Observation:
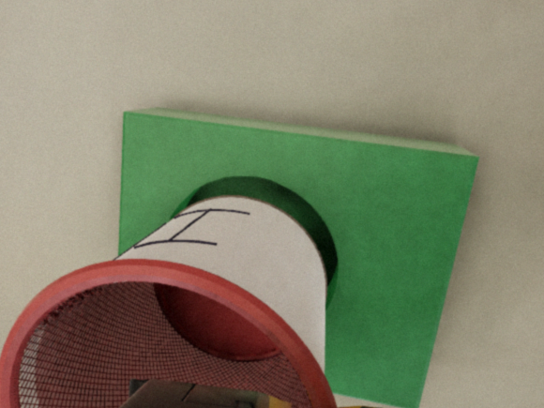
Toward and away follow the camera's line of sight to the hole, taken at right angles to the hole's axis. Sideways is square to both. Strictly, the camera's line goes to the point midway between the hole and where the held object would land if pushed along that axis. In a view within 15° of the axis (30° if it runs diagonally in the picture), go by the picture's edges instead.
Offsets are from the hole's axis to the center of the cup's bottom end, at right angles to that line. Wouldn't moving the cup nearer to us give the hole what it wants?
Yes
